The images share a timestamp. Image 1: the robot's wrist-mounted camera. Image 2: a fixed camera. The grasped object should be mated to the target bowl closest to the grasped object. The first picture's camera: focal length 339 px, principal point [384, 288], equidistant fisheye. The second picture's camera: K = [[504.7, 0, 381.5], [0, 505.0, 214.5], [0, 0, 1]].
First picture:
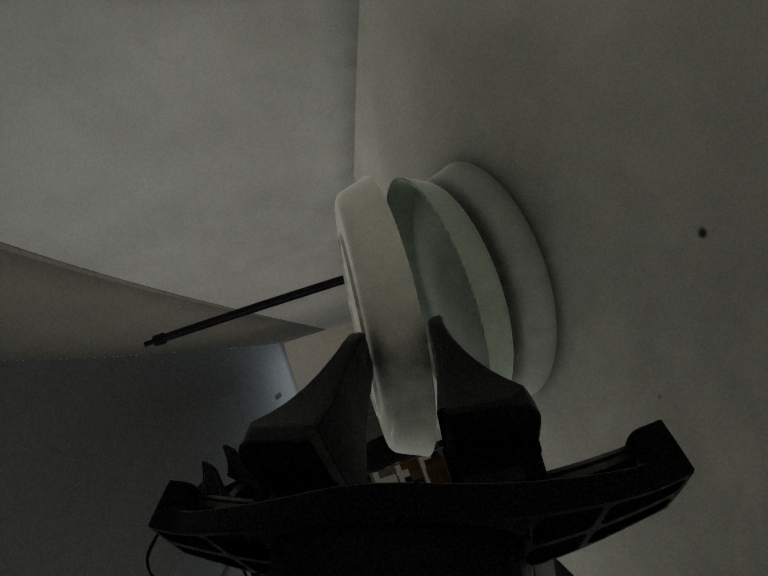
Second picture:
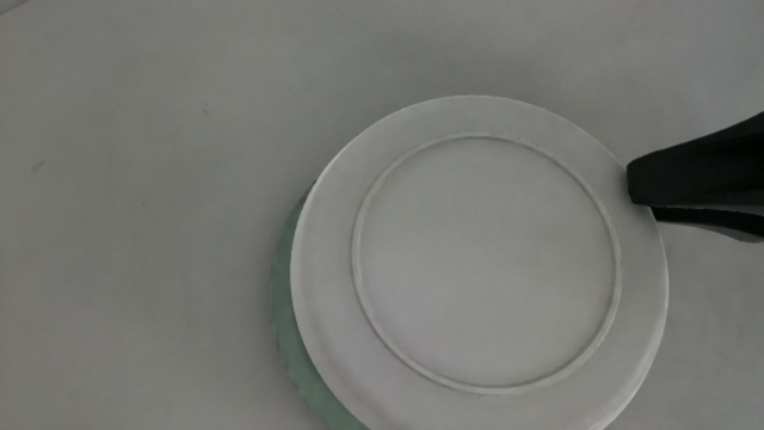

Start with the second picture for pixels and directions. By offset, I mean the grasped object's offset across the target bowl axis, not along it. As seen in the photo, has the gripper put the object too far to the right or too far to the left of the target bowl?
It has put it too far to the right.
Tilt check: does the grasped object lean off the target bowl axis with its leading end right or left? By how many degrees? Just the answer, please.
2° right
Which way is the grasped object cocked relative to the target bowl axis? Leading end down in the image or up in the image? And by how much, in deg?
6° down
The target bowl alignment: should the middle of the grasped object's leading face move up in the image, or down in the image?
down
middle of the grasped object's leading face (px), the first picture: [390, 317]
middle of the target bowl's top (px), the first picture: [427, 304]
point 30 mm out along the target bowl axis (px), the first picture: [388, 317]
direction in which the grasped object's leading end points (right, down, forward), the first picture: [0.97, -0.20, 0.14]
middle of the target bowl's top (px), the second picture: [437, 287]
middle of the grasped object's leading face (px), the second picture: [476, 263]
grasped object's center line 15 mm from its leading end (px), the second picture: [482, 256]
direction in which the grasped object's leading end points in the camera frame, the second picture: [-0.01, 0.32, 0.95]
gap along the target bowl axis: 31 mm
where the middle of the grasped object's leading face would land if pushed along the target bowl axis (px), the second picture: [463, 271]
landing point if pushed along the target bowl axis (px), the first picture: [433, 303]
